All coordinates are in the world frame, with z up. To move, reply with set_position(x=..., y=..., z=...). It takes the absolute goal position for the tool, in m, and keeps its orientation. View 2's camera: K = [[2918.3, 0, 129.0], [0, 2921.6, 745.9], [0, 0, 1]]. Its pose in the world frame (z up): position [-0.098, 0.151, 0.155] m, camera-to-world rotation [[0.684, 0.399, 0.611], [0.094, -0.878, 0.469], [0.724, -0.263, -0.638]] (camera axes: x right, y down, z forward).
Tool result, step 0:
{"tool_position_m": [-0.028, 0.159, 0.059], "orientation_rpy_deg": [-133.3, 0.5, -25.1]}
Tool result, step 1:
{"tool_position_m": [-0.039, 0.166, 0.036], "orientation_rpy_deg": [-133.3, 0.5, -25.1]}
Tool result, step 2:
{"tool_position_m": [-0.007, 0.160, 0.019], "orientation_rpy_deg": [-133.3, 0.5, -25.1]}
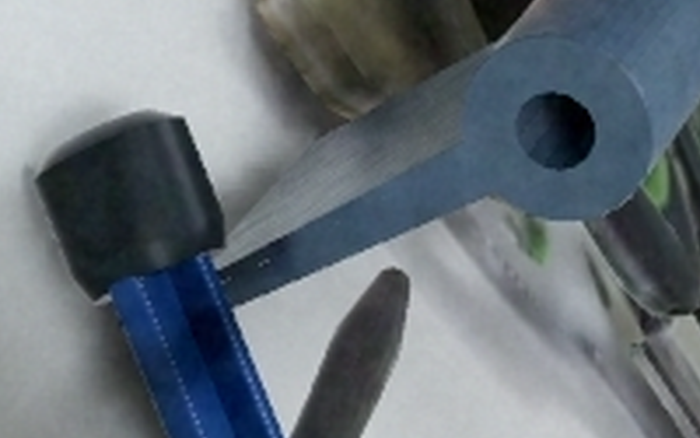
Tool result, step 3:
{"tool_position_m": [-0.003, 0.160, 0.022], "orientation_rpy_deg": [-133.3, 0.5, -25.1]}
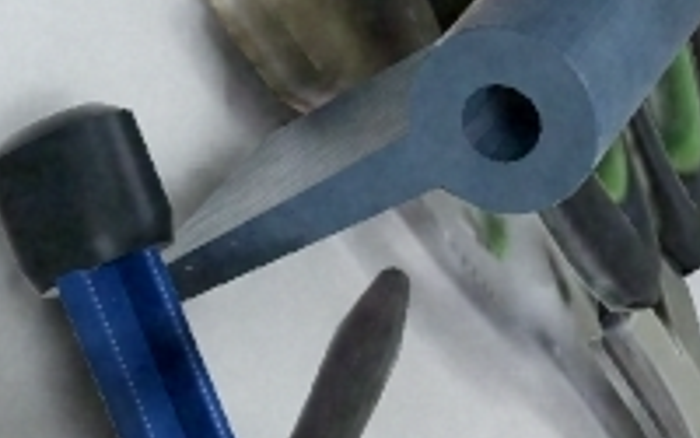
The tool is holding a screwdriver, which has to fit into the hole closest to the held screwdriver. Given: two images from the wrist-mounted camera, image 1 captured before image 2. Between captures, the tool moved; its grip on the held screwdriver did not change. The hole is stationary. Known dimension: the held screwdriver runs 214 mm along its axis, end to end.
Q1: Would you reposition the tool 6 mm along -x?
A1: set_position(x=-0.009, y=0.160, z=0.022)
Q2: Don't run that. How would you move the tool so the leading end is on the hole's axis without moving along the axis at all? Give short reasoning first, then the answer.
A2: Now at [-0.003, 0.160, 0.022]
Move by [-0.004, 0.003, 0.008]
x: -0.003 - 0.004 = -0.007
y: 0.160 + 0.003 = 0.163
z: 0.022 + 0.008 = 0.030
So: set_position(x=-0.007, y=0.163, z=0.030)
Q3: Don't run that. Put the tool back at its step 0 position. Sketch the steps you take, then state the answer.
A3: Now at [-0.003, 0.160, 0.022]
Move by [-0.025, -0.001, 0.037]
x: -0.003 - 0.025 = -0.028
y: 0.160 - 0.001 = 0.159
z: 0.022 + 0.037 = 0.059
So: set_position(x=-0.028, y=0.159, z=0.059)
